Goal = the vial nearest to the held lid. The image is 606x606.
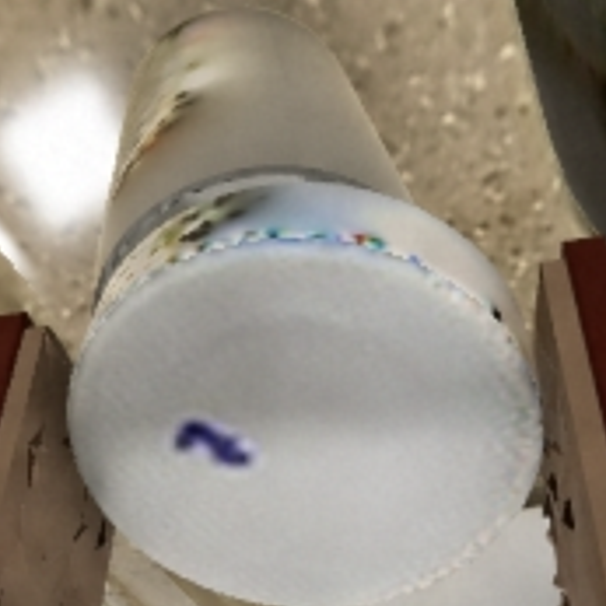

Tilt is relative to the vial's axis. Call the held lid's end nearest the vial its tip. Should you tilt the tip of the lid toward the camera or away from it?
toward

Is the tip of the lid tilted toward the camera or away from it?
away

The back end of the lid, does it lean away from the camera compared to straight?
No

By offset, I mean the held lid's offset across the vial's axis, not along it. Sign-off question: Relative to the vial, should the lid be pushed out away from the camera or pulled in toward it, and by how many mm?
Out away from the camera, 3.2 mm

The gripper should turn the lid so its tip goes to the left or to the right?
So the tip goes to the left.

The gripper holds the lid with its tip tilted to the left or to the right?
The tip is tilted to the right.

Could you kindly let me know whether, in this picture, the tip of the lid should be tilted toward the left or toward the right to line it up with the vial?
The tip should be tilted toward the left.

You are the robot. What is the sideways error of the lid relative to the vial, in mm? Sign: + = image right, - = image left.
+2.7 mm

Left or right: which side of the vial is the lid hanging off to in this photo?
right

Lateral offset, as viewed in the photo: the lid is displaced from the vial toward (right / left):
Right
